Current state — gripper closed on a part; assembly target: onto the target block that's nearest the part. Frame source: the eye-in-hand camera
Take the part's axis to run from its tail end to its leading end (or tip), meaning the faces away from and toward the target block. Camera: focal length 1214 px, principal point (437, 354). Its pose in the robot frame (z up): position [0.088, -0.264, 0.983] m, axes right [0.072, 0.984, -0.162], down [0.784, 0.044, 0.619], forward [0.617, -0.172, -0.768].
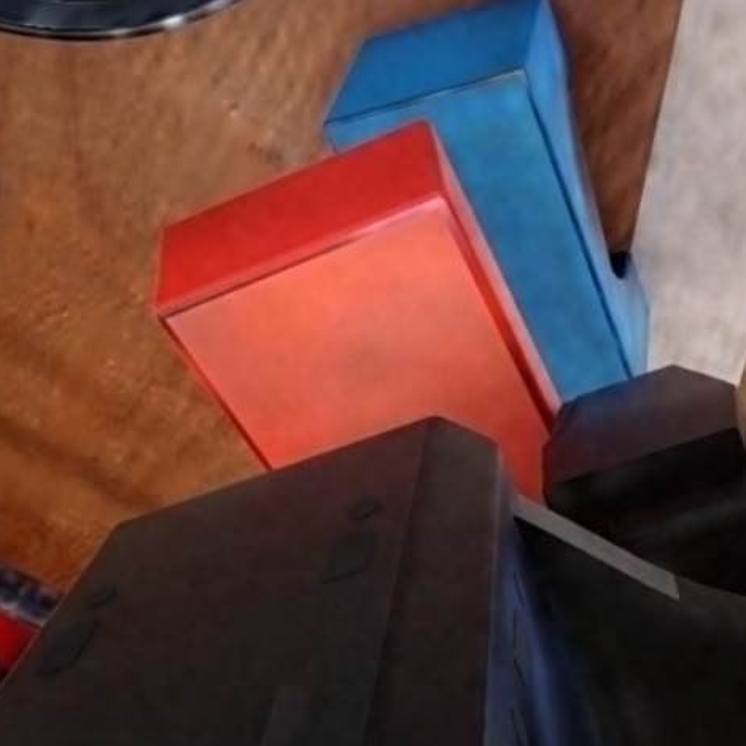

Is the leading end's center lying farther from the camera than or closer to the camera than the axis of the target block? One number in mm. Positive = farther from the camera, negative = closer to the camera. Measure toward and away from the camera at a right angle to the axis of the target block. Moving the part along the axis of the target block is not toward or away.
-1
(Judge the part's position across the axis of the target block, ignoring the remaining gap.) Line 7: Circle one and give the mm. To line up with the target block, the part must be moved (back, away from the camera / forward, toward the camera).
Back, away from the camera, 1 mm
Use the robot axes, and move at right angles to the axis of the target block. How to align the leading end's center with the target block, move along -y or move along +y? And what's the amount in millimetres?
-y, 1 mm
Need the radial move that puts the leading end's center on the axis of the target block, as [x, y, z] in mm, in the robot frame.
[0.5, -0.6, 0.0]
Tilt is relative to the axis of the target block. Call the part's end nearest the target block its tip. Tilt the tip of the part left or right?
Right
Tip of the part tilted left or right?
Left
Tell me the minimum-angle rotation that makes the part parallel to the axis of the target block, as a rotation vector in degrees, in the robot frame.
[16, -2, 0]
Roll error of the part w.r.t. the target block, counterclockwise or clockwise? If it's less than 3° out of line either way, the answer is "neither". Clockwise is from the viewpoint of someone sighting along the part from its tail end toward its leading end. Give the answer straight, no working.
neither
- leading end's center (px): (457, 462)
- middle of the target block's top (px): (493, 280)
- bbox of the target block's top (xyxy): [316, 65, 648, 448]
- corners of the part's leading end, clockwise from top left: (157, 225), (426, 111), (667, 629), (477, 693)
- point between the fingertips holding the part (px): (475, 502)
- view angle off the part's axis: 45°
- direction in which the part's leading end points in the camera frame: [-0.12, -0.63, 0.77]
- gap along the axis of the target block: 38 mm
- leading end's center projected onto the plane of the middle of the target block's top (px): (497, 277)
